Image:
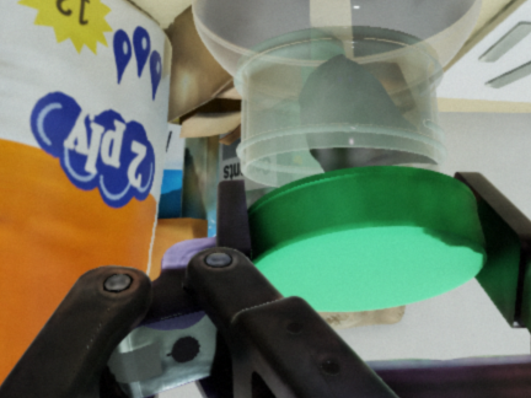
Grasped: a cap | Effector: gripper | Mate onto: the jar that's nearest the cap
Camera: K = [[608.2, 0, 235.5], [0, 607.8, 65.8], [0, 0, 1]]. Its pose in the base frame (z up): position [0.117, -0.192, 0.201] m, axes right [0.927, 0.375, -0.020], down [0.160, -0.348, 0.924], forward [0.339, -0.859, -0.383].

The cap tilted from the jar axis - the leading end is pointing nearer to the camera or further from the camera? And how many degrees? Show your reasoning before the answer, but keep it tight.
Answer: If it were straight, the cap would be seen about 82° from end-on
It's seen about 67° from end-on
Its back end leans 82 - 67 = 15° nearer to the camera, so its leading end points further from the camera
Answer: further, 15 degrees
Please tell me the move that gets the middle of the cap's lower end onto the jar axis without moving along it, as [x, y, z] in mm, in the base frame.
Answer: [-4.4, 0.7, 0.0]
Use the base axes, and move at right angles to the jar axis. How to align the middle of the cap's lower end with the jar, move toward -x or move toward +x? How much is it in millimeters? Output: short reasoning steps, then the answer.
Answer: Move to the right ≈ -3.4 mm, along [0.85, 0.53, 0.00]
Move further from the camera ≈ -2.9 mm, along [0.53, -0.85, 0.00]
x: -3.4 × 0.85 + -2.9 × 0.53 = -4.4 mm
Answer: -x, 4.4 mm
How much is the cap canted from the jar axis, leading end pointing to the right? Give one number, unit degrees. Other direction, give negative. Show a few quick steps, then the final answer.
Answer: Leading end at (355, 223)
10 mm back along its center line: (362, 261)
If it were straight, that would be at (358, 264)
The difference has a component of 4.2 px to the right
At about 4.12 px/mm, that's 4.2 / 4.12 = 1.0 mm
Its back end leans asin(1.0 / 10) = 6° that way, so its leading end points to the left
Answer: -6
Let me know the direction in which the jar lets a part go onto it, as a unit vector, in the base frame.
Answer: [0.00, 0.00, -1.00]
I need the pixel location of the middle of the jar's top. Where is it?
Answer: (339, 172)
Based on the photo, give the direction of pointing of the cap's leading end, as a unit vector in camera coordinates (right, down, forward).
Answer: [-0.04, -0.78, 0.62]
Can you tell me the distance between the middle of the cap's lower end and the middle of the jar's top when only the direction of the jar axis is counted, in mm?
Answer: 12.5 mm
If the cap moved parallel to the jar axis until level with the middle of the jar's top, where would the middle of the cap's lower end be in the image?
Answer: (353, 174)
